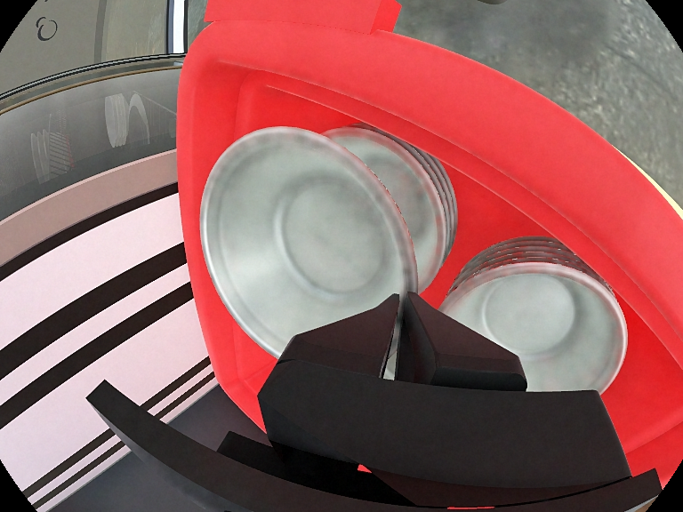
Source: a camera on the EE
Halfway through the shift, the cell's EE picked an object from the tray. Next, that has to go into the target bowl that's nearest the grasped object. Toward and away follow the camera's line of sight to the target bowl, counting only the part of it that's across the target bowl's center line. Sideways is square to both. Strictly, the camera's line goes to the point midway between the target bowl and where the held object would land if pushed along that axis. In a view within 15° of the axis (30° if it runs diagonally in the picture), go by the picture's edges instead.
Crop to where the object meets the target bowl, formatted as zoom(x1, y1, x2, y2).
zoom(180, 70, 510, 400)
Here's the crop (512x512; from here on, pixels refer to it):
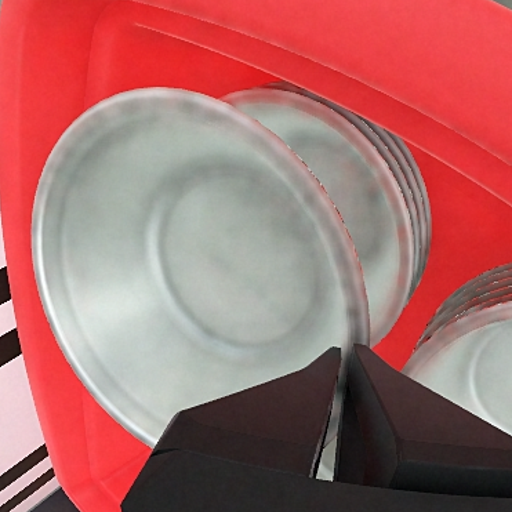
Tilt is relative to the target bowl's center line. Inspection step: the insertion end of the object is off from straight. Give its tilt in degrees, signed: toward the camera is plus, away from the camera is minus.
-10°
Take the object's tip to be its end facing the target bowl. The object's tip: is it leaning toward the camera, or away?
away
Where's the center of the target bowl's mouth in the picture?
[266, 242]
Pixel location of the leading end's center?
[234, 262]
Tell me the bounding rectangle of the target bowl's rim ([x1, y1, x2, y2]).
[168, 103, 399, 359]
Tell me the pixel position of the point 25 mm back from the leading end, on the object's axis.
[202, 281]
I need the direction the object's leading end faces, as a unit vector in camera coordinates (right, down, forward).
[0.47, -0.35, 0.81]
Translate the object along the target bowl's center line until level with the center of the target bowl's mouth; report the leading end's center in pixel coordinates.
[267, 241]
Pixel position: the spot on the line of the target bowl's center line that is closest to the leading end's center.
[232, 263]
